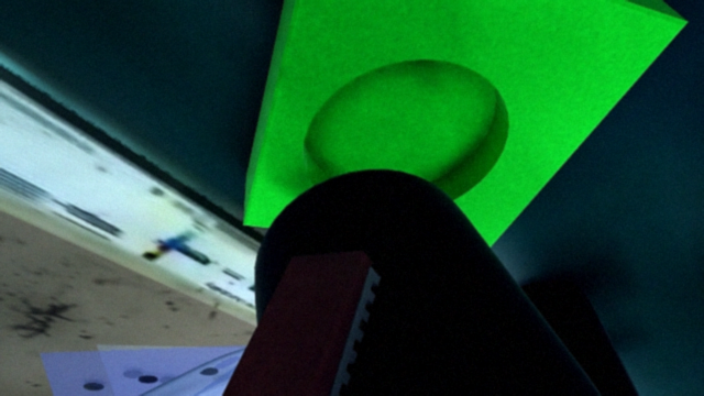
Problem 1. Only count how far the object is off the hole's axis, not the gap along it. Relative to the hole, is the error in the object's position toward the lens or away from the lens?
Away from the lens

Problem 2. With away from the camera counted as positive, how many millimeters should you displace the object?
-14 mm

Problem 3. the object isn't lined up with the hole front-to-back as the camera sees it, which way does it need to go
forward, toward the camera

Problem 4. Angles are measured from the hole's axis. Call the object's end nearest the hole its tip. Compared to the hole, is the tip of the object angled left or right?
Left.

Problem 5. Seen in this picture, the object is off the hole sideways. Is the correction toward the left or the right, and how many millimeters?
Toward the right, 22 mm

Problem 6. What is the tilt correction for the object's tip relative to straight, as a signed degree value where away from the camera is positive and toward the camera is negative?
-13°

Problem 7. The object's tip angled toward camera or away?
away

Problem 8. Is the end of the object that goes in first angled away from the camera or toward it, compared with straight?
away
